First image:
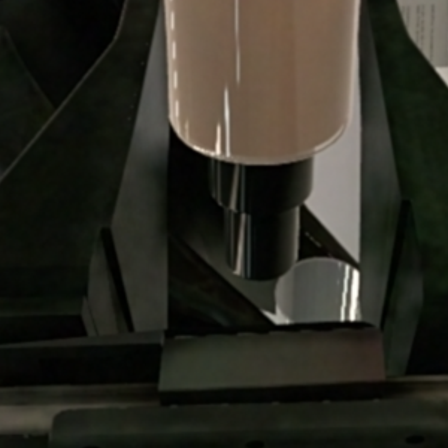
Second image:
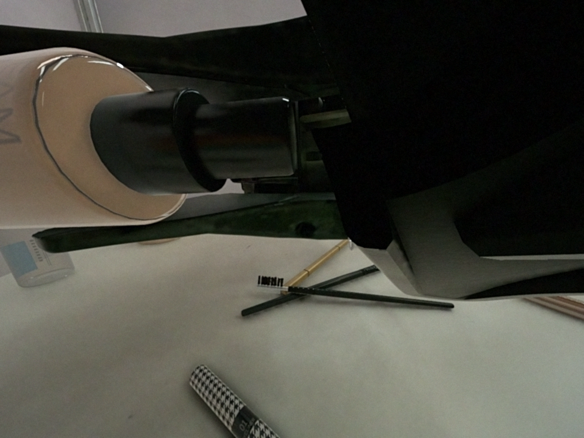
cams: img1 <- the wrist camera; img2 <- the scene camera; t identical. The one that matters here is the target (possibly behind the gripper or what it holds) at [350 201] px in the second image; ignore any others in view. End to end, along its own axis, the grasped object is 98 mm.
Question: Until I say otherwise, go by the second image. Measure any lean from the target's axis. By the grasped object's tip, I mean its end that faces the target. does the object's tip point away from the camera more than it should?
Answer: yes
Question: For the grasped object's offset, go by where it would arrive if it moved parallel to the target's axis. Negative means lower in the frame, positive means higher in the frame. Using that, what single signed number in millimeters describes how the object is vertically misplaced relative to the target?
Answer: +15 mm
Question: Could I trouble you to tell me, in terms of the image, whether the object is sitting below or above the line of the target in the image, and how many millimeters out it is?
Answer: Above, 15 mm
